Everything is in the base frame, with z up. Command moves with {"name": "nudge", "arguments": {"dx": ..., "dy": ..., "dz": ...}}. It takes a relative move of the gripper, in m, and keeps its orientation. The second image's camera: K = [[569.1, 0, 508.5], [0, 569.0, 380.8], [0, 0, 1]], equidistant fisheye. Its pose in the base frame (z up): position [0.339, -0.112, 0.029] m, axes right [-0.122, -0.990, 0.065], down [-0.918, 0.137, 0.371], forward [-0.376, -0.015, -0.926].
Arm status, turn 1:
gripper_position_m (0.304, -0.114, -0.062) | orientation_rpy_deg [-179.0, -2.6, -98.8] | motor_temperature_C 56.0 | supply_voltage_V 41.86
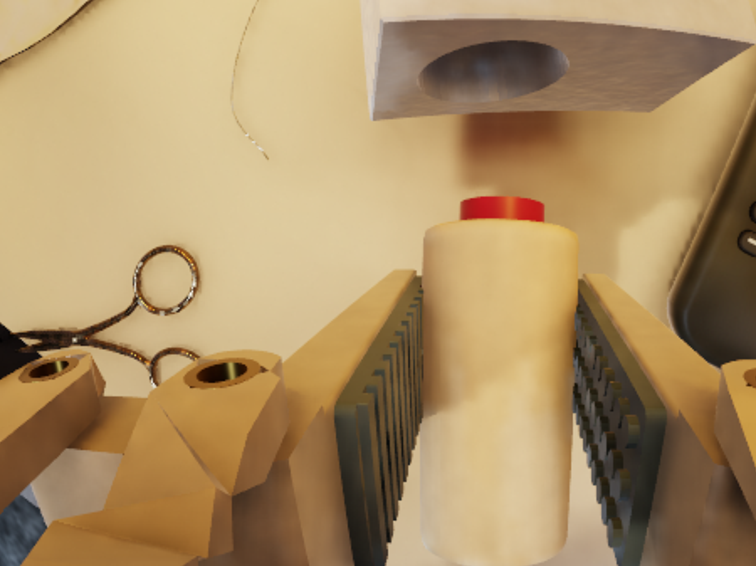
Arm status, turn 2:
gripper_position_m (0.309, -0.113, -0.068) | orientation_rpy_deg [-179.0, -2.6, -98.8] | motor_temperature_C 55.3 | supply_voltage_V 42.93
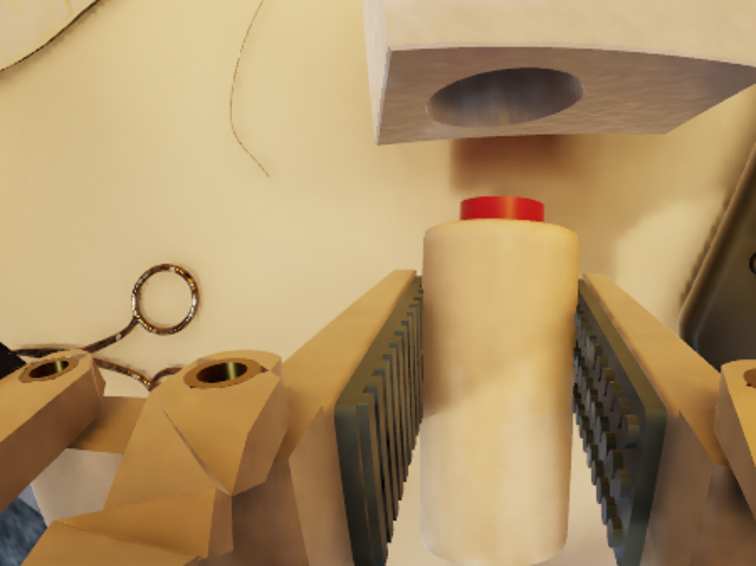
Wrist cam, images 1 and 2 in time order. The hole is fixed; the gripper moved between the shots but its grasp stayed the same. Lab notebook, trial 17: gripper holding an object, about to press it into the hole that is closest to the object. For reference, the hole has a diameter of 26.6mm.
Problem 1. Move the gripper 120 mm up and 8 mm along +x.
{"name": "nudge", "arguments": {"dx": 0.008, "dy": 0.000, "dz": 0.120}}
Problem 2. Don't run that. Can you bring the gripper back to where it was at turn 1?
{"name": "nudge", "arguments": {"dx": -0.005, "dy": -0.001, "dz": 0.006}}
